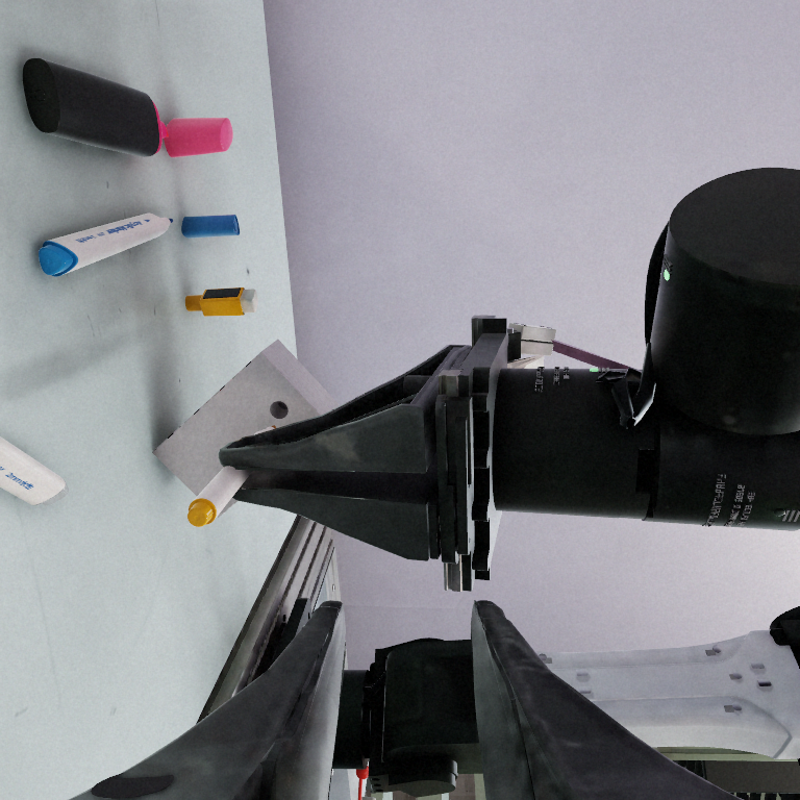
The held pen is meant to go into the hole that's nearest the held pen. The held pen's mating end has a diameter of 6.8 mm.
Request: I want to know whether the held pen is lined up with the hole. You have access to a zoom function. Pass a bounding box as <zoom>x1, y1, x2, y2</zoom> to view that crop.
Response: <zoom>220, 360, 330, 470</zoom>
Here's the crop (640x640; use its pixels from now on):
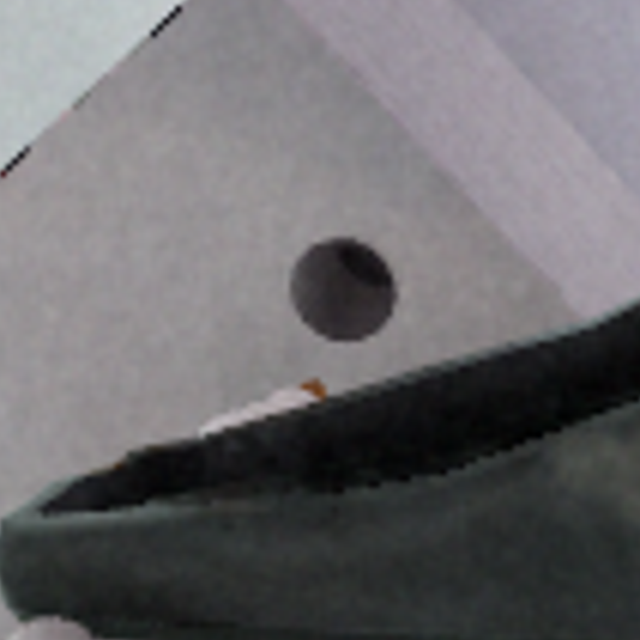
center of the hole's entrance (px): (343, 290)
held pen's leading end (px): (315, 391)
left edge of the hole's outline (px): (289, 289)
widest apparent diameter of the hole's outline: 109 px
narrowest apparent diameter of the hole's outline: 100 px
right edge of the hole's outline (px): (396, 291)
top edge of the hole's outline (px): (340, 238)
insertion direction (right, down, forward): [0.06, -0.28, 0.96]
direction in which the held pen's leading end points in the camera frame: [0.08, -0.28, 0.96]
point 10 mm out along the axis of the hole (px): (312, 327)
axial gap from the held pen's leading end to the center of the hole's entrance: 19.8 mm
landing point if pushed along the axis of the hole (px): (376, 313)

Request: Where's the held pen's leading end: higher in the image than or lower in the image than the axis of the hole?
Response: lower

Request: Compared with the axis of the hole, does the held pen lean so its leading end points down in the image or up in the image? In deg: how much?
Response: Unclear from this view: probably between 5° up and 39° down. A closer look or another angle would help.

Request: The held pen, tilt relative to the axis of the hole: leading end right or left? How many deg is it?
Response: Can't tell exactly from this view: somewhere between 36° left and 8° right. I'd look again from closer, or from another side.
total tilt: 1°
